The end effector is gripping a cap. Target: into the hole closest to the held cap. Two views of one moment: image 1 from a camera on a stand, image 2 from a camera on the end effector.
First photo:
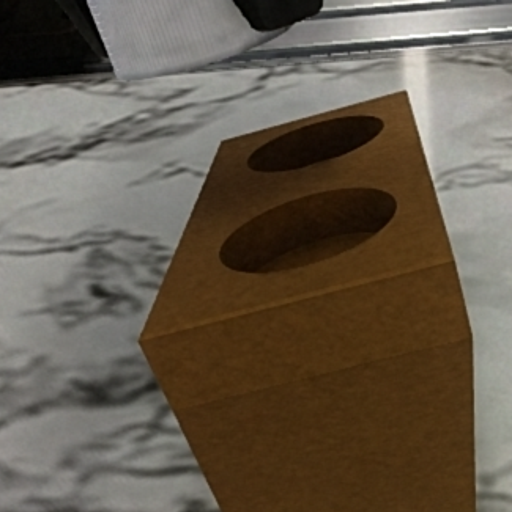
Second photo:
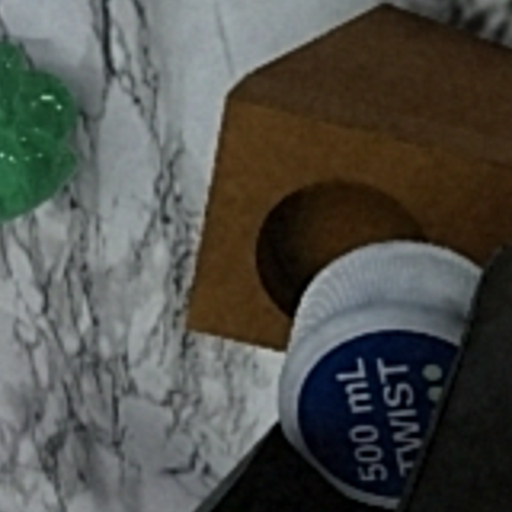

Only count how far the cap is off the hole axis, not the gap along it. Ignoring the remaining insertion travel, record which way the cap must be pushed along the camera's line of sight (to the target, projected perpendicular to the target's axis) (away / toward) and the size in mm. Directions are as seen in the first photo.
Toward, 12.1 mm

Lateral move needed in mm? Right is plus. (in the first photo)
6.2 mm
